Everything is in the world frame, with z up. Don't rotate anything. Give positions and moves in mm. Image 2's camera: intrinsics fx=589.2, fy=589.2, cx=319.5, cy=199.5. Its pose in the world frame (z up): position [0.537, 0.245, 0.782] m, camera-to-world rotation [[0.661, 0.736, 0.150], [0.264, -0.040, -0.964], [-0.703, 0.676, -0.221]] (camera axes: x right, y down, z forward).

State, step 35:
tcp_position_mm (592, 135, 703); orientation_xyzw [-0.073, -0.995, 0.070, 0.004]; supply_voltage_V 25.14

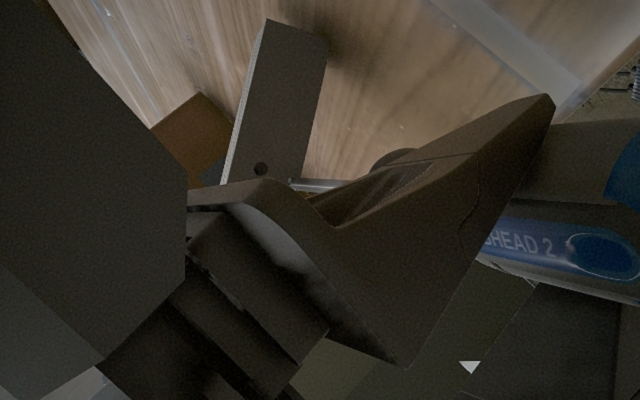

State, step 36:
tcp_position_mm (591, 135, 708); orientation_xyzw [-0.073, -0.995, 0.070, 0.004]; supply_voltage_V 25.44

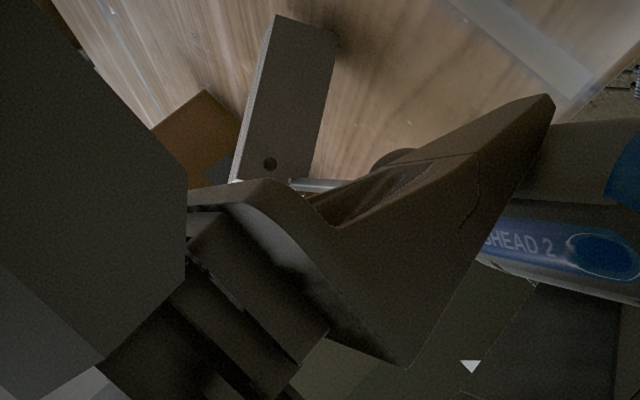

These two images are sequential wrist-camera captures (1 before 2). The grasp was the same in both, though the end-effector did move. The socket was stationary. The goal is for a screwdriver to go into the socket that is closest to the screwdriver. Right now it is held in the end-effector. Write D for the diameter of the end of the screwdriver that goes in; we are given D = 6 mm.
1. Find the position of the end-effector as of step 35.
(592, 135, 703)
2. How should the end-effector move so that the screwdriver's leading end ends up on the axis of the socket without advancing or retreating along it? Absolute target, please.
(579, 135, 707)
